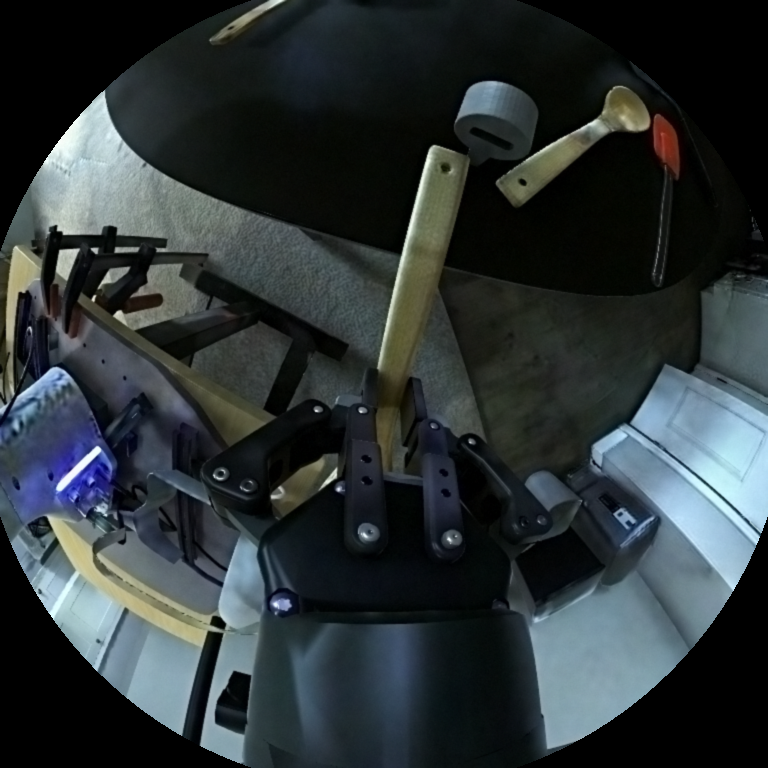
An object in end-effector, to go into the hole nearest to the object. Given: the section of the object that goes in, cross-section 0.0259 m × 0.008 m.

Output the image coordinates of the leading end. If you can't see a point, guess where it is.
[450, 151]

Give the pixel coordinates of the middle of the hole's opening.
[491, 138]

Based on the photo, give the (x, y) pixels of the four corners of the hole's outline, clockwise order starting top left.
[472, 125], [515, 145], [509, 151], [468, 133]

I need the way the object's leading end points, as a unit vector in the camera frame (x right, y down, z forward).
[0.25, -0.94, -0.24]

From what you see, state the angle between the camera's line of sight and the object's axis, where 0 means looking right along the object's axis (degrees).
54 degrees

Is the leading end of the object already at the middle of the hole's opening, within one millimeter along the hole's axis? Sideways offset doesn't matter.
no

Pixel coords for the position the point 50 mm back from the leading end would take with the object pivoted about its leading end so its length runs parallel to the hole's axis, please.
[427, 217]

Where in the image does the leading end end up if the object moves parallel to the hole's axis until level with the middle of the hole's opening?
[455, 136]

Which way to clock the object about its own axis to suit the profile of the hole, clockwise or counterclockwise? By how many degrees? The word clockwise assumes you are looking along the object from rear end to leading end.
0 degrees

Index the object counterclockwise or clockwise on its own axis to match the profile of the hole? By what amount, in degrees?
0 degrees

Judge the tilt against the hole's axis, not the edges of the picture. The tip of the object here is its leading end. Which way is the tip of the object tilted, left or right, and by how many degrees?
Left, 4 degrees

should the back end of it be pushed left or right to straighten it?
left

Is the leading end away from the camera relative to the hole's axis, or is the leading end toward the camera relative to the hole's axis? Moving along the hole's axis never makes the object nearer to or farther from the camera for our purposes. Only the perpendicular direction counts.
away

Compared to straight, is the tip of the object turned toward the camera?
No

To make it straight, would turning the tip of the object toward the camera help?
Yes
